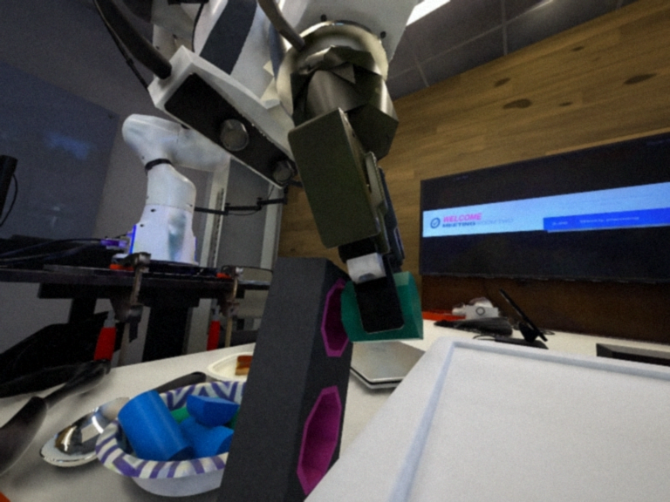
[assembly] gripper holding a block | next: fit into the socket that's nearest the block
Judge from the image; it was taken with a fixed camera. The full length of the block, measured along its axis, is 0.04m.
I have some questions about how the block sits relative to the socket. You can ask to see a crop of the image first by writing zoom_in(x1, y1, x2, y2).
zoom_in(290, 240, 440, 390)
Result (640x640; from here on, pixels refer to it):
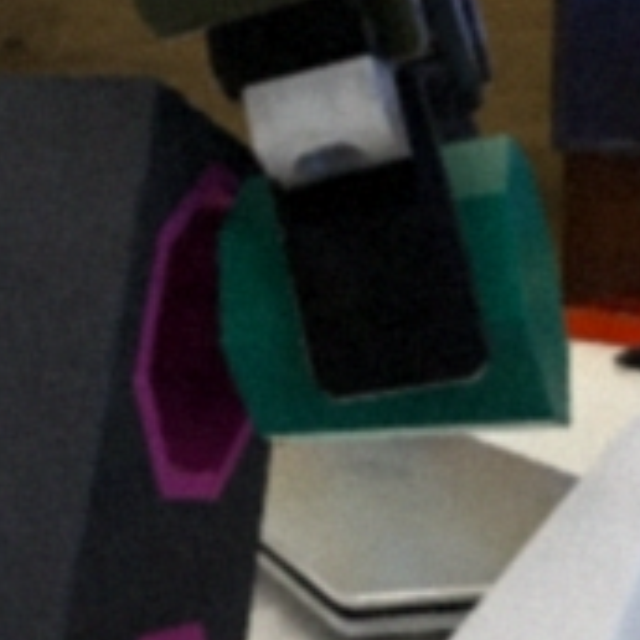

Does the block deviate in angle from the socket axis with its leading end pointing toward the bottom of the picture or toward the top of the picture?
down

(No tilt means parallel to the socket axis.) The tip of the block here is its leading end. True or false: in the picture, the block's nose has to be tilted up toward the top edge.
True

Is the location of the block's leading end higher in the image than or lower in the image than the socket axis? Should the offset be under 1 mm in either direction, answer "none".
higher

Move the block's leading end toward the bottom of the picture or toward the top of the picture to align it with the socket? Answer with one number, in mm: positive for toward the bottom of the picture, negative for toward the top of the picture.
4.1

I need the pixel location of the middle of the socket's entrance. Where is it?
[216, 330]

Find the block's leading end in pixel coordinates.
[270, 308]

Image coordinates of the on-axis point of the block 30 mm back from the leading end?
[469, 287]

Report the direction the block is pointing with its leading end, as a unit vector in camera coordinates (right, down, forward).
[-0.90, 0.20, 0.40]

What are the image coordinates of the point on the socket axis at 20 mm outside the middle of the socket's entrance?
[343, 346]

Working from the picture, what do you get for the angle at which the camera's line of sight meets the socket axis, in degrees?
66 degrees

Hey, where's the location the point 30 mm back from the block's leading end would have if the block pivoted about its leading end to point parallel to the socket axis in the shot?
[472, 331]

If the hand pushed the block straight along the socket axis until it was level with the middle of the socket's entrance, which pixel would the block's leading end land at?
[223, 303]
